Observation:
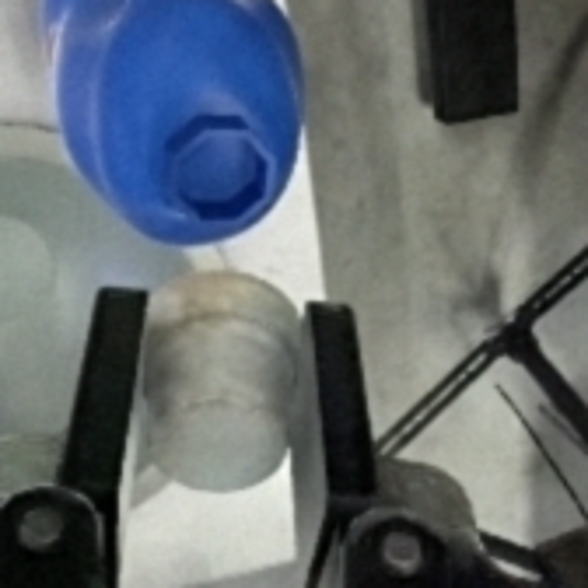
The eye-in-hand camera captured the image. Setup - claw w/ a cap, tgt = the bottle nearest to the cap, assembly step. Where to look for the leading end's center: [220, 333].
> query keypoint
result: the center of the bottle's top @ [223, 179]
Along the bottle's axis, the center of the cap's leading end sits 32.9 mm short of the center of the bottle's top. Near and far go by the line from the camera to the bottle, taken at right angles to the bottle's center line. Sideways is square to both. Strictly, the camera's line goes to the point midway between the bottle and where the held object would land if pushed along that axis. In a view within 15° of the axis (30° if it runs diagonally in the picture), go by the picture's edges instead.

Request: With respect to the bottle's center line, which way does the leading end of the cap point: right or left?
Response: right
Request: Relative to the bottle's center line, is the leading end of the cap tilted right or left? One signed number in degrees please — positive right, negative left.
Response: 14
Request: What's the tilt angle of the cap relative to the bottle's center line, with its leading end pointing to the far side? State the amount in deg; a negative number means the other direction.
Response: -3
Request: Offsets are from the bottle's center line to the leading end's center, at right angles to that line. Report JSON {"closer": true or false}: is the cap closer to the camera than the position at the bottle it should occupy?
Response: {"closer": false}
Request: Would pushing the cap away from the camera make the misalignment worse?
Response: Yes
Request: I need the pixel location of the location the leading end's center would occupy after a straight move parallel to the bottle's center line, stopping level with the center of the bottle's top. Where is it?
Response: [184, 234]
